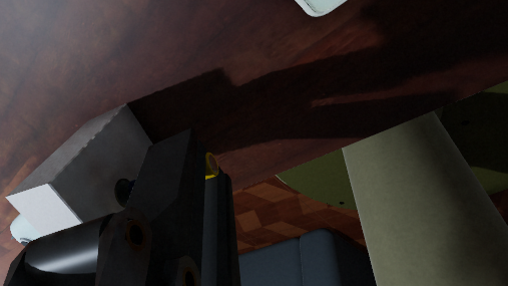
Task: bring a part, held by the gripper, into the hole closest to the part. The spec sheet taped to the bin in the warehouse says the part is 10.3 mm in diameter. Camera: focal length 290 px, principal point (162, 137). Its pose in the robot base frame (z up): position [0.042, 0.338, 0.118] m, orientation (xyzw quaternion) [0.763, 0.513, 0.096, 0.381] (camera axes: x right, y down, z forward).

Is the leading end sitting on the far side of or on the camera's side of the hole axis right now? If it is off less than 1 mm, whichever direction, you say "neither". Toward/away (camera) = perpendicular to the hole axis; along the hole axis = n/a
far side

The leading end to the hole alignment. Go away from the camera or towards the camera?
towards

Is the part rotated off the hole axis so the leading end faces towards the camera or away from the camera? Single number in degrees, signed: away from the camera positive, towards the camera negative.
-4

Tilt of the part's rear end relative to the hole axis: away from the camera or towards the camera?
away

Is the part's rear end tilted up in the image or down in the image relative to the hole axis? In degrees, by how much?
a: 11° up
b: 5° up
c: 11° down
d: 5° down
b

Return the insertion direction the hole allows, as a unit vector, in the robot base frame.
[0.13, -0.99, 0.00]

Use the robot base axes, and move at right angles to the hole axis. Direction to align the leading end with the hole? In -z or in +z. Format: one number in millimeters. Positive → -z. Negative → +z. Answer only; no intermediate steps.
-1.5

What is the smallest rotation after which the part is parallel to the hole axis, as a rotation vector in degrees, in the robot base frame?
[6, 1, -1]

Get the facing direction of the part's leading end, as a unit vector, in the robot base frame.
[0.14, -0.98, 0.10]

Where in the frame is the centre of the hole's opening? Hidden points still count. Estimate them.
(125, 192)

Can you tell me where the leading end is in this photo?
(132, 191)

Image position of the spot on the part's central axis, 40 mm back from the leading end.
(204, 166)

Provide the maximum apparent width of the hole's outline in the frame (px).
24 px

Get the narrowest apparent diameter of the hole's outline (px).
16 px

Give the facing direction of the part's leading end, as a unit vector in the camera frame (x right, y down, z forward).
[-0.81, 0.35, 0.48]

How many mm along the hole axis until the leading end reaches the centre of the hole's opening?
2.6 mm

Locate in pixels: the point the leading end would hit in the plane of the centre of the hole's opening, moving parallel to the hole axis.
(128, 192)
